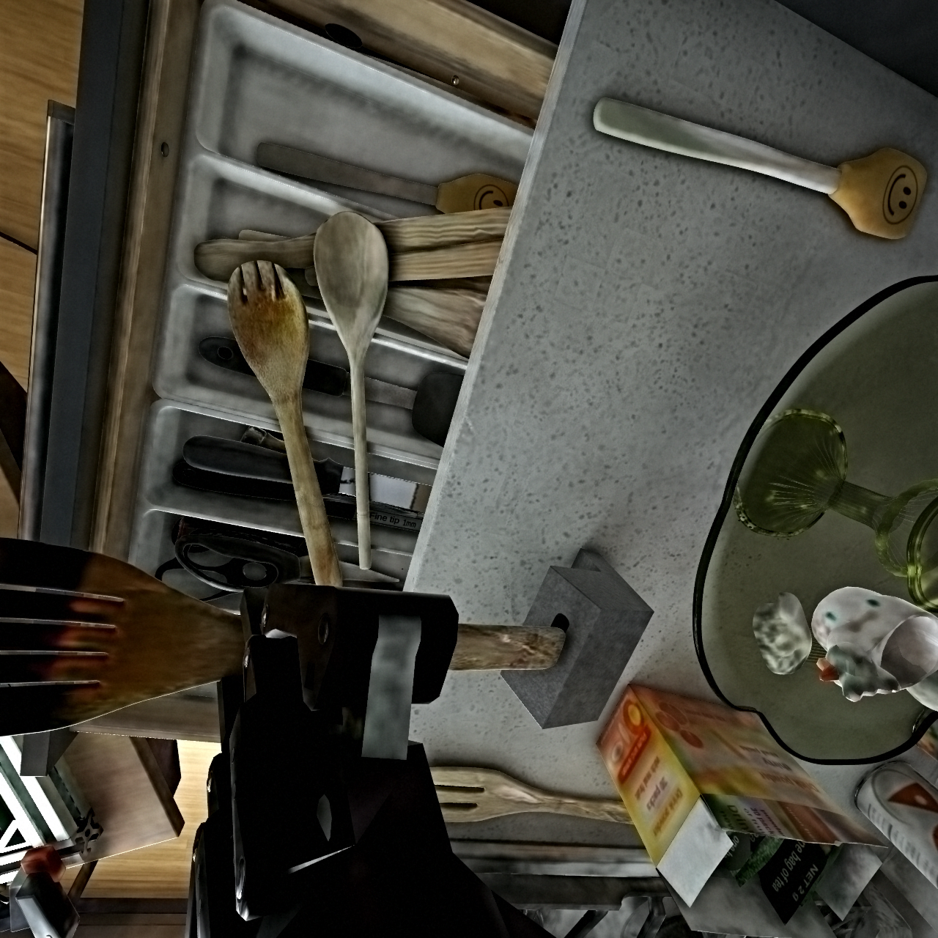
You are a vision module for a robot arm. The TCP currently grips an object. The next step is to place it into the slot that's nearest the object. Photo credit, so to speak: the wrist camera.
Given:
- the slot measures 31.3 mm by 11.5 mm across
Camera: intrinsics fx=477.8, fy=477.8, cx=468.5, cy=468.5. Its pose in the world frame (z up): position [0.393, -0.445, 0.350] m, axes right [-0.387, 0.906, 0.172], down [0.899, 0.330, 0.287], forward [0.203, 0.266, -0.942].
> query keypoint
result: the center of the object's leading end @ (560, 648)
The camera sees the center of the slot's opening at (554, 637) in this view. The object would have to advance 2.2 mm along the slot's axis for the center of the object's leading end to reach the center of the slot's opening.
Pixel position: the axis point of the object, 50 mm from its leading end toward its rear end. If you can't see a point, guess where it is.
(496, 647)
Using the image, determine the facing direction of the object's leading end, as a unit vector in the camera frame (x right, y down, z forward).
[0.78, 0.22, 0.58]
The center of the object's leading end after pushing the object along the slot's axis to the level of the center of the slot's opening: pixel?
(562, 648)
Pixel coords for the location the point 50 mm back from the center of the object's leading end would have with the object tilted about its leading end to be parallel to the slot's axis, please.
(496, 649)
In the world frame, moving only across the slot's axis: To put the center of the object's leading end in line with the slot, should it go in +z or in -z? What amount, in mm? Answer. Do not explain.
-z, 8 mm
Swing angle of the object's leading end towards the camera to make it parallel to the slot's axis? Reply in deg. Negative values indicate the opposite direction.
0.3
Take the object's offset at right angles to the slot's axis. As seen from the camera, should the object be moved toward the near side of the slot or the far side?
far
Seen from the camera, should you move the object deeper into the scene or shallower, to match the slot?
Deeper
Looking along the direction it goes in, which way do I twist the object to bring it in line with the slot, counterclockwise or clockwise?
Twist it 7.1° clockwise.
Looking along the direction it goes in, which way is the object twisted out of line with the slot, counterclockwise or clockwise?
It's twisted 7.1° counterclockwise out of line.
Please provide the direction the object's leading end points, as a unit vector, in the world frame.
[0.01, 0.94, -0.35]
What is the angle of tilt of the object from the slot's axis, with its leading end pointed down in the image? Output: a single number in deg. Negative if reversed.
0.8
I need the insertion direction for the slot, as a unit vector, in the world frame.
[0.00, 0.93, -0.36]
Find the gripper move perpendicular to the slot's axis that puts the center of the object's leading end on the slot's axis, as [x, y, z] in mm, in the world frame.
[-0.5, -3.1, -8.1]
